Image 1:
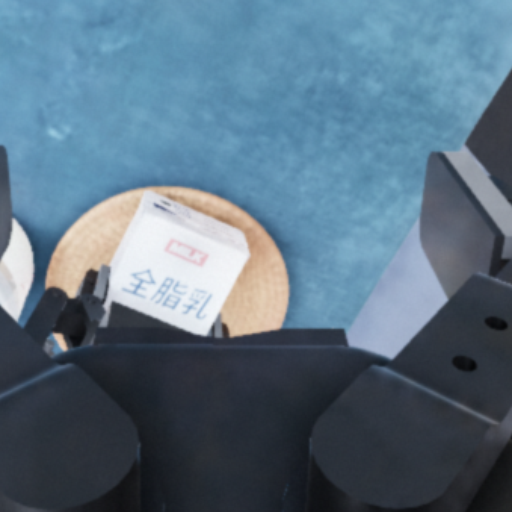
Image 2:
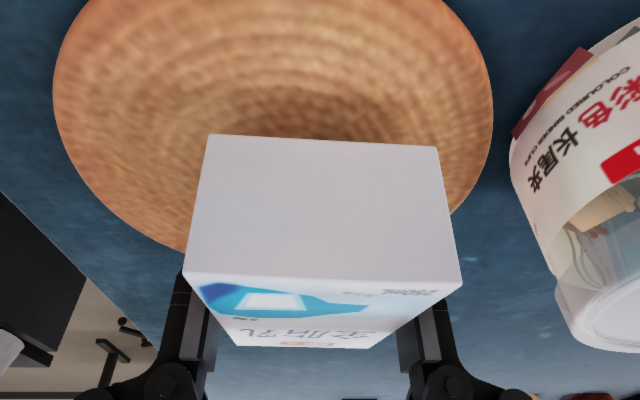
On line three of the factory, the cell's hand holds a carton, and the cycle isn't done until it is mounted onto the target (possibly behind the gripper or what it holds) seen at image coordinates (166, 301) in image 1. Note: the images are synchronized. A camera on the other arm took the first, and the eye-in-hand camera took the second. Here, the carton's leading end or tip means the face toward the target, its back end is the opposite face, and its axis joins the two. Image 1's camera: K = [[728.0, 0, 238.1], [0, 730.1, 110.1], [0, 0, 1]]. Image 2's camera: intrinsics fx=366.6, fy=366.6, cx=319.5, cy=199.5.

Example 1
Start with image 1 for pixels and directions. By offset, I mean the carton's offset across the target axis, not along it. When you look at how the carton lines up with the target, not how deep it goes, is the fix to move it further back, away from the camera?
Yes

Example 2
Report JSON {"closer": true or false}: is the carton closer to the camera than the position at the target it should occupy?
{"closer": true}

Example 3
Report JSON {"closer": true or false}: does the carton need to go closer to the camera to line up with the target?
{"closer": false}

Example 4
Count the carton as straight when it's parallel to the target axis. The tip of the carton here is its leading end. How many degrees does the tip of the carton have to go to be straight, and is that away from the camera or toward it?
8°, toward the camera

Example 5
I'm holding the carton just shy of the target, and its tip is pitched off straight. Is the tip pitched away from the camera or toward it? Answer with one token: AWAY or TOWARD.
AWAY

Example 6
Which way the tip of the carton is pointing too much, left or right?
It points too much to the left.

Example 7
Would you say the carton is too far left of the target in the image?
Yes

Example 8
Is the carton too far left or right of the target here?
left

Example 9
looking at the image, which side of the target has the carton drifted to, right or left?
left
